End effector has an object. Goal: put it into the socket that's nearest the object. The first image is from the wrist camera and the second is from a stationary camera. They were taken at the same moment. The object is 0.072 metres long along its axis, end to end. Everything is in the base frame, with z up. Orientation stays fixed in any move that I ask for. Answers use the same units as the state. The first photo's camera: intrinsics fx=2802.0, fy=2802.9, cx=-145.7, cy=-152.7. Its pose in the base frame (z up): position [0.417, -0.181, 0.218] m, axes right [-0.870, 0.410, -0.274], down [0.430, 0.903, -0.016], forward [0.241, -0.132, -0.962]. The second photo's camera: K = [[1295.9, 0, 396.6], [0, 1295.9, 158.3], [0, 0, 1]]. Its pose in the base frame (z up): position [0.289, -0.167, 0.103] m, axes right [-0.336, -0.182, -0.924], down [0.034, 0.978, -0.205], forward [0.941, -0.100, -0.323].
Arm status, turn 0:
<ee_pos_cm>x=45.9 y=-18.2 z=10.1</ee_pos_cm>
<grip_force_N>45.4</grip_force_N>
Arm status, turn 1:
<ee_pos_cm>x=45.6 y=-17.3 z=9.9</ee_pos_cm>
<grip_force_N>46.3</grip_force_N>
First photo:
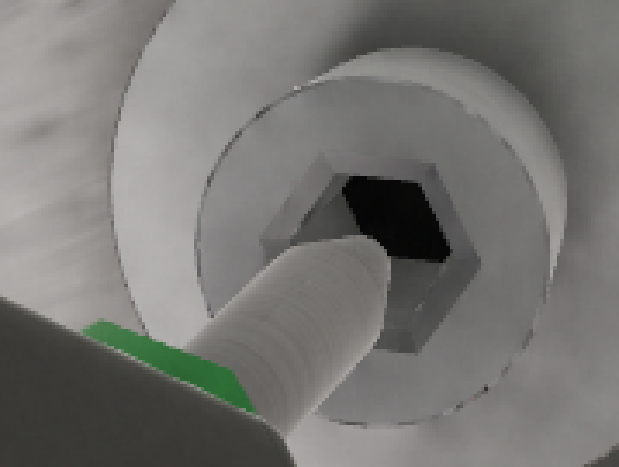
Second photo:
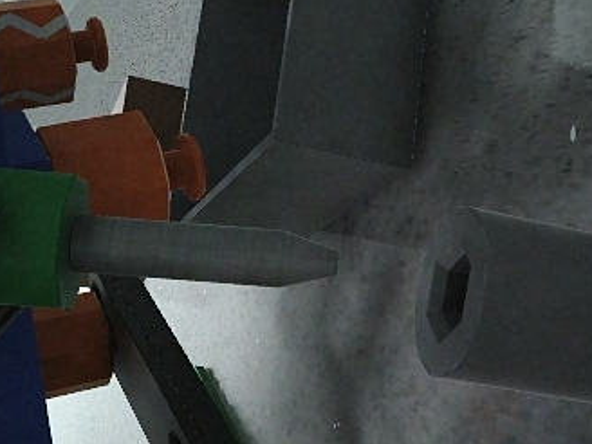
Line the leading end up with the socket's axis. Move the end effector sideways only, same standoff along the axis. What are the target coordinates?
x=45.8 y=-17.2 z=9.9
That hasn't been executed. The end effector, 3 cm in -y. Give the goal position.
x=45.6 y=-20.3 z=9.9
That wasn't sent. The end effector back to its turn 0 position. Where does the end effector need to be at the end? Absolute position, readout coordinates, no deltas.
x=45.9 y=-18.2 z=10.1
